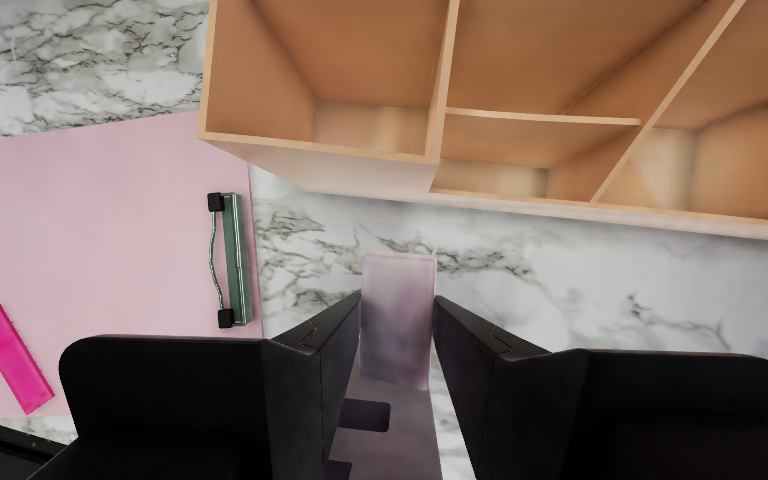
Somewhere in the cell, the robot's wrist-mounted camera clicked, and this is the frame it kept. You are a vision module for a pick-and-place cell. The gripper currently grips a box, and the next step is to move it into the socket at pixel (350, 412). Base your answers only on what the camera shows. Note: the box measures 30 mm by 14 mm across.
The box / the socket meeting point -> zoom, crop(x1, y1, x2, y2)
crop(230, 190, 520, 480)
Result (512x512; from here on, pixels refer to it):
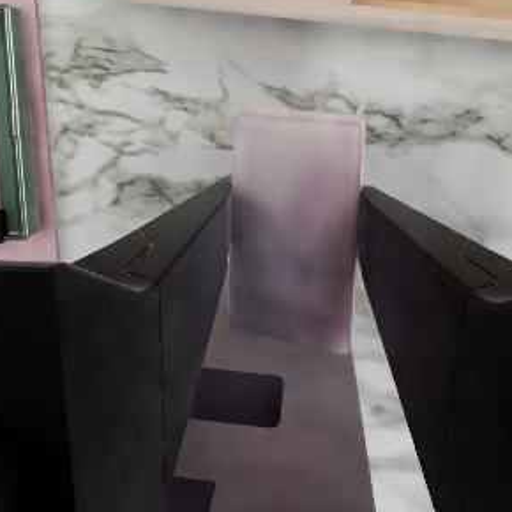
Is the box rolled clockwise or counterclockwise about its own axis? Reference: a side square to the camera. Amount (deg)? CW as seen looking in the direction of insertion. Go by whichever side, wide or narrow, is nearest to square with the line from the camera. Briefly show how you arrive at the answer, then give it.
Across its leading end, its midline runs from [235, 316] to [351, 340]
Square to the camera, that would run from [232, 322] to [351, 333]
So it's rolled about 11° clockwise
Final answer: clockwise, 11°
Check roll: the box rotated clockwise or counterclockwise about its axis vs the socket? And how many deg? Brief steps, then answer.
Across its leading end, its midline runs from [235, 316] to [351, 340]
Matched to the socket, that would run from [232, 322] to [351, 333]
So it's rolled about 9° clockwise
Final answer: clockwise, 9°
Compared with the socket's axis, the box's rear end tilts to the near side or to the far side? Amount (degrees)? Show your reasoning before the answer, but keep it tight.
If it were straight, the box would be seen about 60° from end-on
It's seen about 56° from end-on
Its rear end leans 60 - 56 = 4° to the near side, so its leading end points to the far side
Final answer: near side, 4°
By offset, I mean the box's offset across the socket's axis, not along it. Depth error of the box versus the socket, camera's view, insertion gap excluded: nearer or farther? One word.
farther
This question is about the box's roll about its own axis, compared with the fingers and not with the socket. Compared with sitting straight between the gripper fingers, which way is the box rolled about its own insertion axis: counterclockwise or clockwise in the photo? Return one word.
clockwise
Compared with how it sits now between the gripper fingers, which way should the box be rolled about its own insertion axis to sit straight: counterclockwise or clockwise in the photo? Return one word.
counterclockwise
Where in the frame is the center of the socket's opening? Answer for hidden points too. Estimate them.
[212, 392]
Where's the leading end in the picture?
[291, 327]
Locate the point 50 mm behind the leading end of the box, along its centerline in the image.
[300, 131]
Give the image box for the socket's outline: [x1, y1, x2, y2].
[129, 362, 284, 429]
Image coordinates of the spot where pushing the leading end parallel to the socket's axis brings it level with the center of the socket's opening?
[289, 373]
